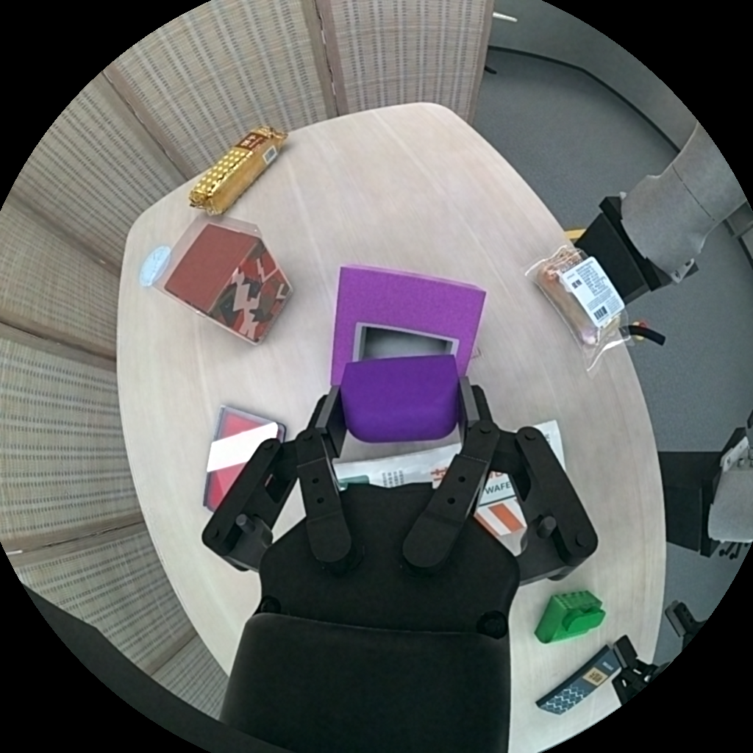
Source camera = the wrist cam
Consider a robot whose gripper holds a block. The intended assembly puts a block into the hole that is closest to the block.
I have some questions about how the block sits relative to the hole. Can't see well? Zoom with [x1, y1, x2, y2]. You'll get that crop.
[330, 260, 500, 430]
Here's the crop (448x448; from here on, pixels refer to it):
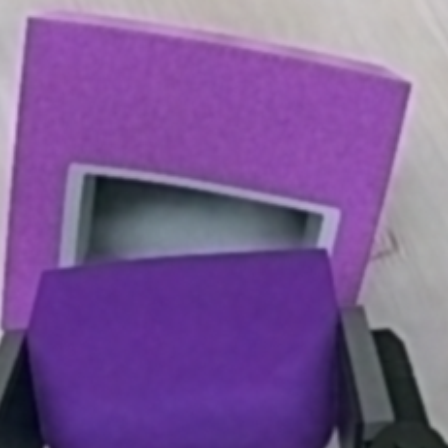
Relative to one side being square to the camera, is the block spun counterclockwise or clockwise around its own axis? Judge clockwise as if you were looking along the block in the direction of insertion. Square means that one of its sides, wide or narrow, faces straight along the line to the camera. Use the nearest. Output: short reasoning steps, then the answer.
Across its leading end, its midline runs from (55, 313) to (327, 295)
Square to the camera, that would run from (53, 302) to (326, 306)
So it's rolled about 7° counterclockwise
=> counterclockwise
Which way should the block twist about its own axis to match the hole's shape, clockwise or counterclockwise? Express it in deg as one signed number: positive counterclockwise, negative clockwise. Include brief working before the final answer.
Across its leading end, its midline runs from (55, 313) to (327, 295)
Matched to the hole, that would run from (52, 287) to (322, 320)
So it's rolled about 15° counterclockwise
=> -15
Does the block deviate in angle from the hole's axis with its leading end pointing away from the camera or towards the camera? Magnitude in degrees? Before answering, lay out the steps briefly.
Leading end at (189, 304)
30 mm back along its center line: (187, 411)
If it were straight, that would be at (181, 370)
The difference has a component of 45.1 px away from the camera
At about 4.37 px/mm, that's 45.1 / 4.37 = 10.3 mm
Its back end leans asin(10.3 / 30) = 20° that way, so its leading end points towards the camera
=> 20° towards
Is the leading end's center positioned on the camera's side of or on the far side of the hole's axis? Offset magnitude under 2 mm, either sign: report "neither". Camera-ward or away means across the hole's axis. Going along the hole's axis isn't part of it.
neither
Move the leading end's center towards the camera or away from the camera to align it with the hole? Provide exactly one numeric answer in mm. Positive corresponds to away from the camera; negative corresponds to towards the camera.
0.5
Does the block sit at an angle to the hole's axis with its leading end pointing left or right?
left
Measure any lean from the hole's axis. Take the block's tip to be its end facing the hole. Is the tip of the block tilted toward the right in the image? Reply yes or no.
no
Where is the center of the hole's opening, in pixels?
(195, 248)
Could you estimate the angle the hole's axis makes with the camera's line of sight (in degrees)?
21
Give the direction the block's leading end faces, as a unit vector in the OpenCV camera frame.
[0.07, -0.71, 0.70]
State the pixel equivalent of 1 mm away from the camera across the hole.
3.4
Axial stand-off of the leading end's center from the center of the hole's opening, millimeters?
36.8 mm
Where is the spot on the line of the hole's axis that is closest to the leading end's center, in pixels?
(188, 306)
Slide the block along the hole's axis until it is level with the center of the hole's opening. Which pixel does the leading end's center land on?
(196, 247)
